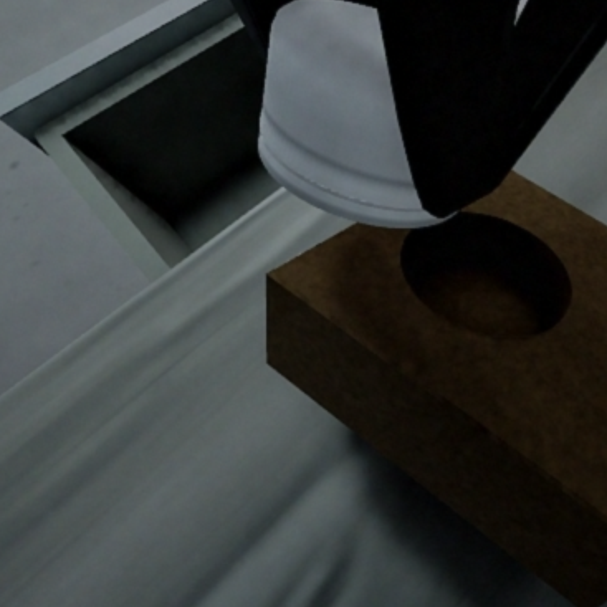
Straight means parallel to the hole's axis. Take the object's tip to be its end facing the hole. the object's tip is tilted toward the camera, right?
yes
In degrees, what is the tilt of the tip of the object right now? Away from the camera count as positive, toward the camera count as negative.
-6°
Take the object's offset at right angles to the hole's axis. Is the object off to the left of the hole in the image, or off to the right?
It's off to the left.
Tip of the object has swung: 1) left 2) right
1
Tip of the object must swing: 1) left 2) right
2
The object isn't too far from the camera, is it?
No, it isn't.
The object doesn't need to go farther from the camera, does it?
Yes, it does.
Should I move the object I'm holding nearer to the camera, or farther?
I should move it farther.
